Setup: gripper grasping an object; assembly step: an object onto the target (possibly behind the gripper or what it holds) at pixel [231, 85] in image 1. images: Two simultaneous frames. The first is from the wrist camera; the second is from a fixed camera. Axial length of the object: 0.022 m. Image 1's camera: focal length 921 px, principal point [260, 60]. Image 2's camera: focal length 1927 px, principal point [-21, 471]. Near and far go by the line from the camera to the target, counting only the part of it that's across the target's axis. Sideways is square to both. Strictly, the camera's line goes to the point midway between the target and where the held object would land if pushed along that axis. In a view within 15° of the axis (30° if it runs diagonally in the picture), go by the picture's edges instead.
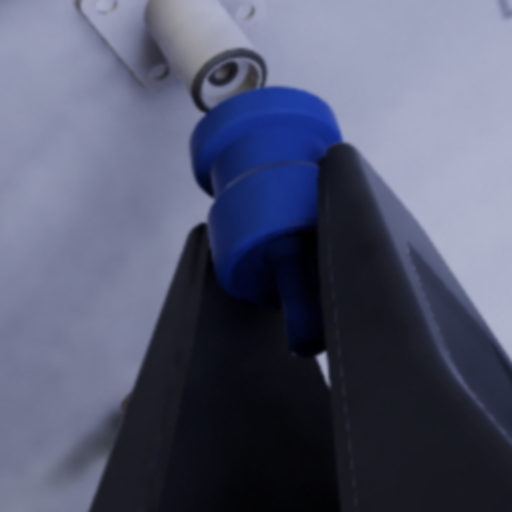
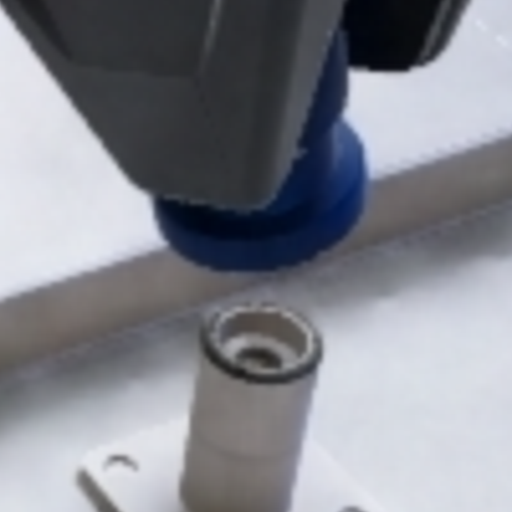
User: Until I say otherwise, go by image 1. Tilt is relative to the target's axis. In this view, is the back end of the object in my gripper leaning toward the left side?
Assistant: Yes

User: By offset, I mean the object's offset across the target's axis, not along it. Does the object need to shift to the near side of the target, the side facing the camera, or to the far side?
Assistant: far
